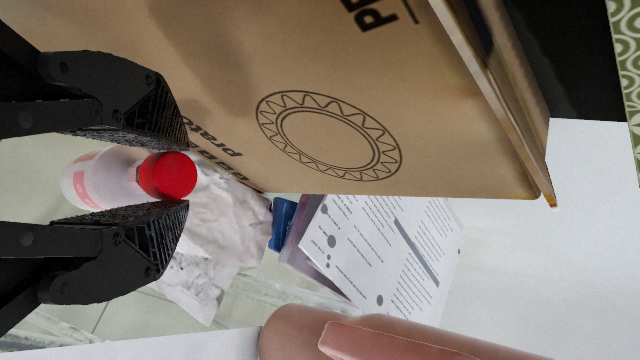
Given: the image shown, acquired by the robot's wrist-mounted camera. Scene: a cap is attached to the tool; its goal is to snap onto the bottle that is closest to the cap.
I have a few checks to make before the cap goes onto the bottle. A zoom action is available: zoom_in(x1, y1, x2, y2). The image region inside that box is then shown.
zoom_in(110, 110, 220, 220)
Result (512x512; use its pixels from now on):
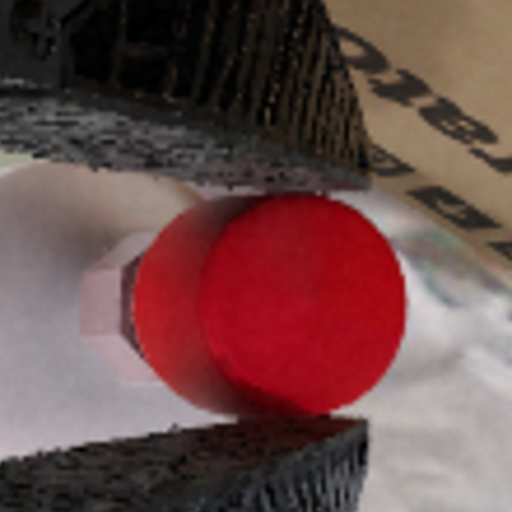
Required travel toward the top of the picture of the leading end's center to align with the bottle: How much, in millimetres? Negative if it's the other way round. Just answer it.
0
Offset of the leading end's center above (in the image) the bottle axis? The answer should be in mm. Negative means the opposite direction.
0
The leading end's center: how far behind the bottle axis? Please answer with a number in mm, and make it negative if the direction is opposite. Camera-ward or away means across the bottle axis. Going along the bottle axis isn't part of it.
-3
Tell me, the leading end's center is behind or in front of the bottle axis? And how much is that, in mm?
In front, 3 mm
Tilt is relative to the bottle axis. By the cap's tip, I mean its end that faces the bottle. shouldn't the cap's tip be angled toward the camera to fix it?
no
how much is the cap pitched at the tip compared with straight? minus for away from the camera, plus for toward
+3.7°
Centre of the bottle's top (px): [199, 305]
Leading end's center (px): [238, 306]
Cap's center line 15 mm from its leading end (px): [312, 304]
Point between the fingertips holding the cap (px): [331, 304]
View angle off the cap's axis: 27.9 degrees
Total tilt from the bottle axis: 3.9 degrees
